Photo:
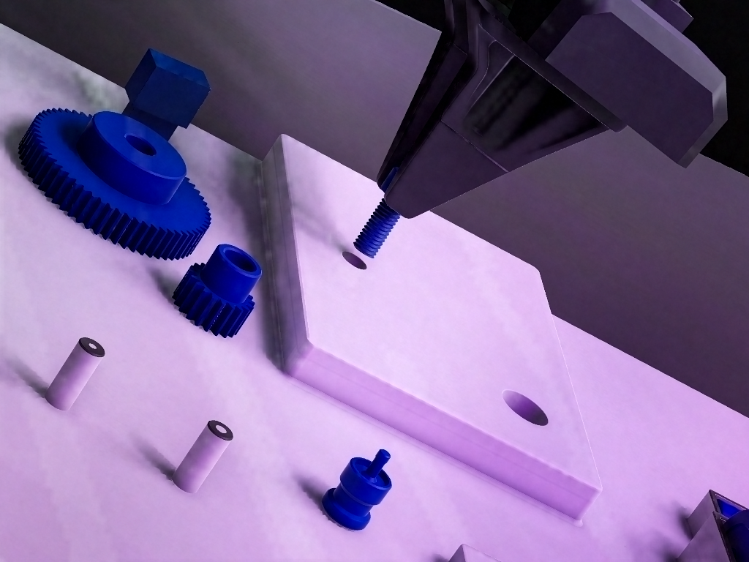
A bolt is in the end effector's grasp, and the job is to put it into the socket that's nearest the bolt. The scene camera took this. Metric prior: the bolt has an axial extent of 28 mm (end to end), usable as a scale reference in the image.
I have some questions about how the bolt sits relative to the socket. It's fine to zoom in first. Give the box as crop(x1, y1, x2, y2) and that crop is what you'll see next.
crop(310, 190, 410, 290)
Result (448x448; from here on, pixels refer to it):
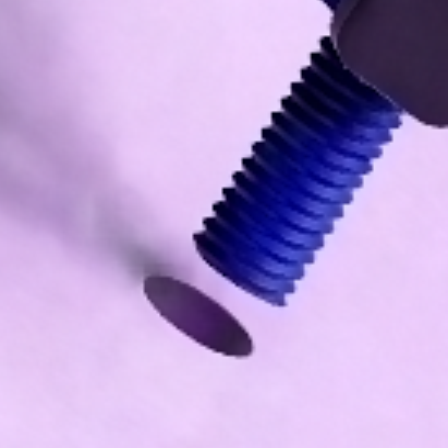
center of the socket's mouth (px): (198, 315)
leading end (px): (237, 273)
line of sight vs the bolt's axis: 77°
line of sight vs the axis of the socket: 70°
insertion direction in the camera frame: [-0.53, 0.77, 0.35]
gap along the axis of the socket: 4 mm
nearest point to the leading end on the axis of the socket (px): (228, 270)
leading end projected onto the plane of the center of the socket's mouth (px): (207, 318)
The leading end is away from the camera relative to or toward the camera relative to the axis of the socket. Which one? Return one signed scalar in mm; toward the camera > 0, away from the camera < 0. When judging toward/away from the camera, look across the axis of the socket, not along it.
0
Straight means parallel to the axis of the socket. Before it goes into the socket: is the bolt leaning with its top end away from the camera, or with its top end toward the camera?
away
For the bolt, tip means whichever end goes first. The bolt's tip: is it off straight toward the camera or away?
Toward, by 8°.
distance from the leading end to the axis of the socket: 1 mm
